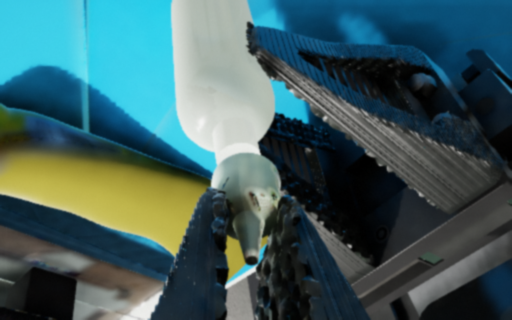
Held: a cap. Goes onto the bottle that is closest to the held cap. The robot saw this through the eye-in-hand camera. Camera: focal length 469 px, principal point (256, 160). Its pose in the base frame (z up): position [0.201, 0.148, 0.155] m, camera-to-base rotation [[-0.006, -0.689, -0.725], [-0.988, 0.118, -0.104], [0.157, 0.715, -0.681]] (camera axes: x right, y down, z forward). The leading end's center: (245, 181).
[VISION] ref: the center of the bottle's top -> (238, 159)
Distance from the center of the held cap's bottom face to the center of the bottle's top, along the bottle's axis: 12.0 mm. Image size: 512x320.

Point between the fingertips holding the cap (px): (245, 213)
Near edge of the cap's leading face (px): (241, 152)
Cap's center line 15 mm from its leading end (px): (248, 227)
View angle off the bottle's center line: 46.5 deg
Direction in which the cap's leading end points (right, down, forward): [-0.06, -0.54, 0.84]
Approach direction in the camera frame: [-0.16, -0.72, 0.68]
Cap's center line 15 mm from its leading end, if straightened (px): (256, 239)
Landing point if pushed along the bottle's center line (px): (238, 143)
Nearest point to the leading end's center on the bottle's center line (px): (245, 197)
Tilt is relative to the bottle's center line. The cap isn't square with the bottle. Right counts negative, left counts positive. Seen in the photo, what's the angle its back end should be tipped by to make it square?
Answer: -4.1°
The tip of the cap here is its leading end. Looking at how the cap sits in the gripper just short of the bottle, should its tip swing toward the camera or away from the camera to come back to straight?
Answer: Its tip should swing 14.4° toward the camera.
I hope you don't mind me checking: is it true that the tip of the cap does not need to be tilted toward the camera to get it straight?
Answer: No
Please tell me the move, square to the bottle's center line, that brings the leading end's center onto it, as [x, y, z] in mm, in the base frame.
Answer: [-5.4, 0.2, 0.0]
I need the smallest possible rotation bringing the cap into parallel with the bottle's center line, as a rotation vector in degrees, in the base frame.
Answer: [6, -14, 0]
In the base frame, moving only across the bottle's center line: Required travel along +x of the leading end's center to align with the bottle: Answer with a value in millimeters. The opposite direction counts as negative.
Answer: -5.4
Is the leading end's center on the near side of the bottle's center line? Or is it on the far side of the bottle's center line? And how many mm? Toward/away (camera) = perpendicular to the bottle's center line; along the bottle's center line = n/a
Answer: 5.3 mm to the near side
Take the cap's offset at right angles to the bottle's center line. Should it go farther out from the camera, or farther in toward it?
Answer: Farther out from the camera, 5.3 mm.
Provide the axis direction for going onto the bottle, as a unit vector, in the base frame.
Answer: [0.00, 0.00, -1.00]
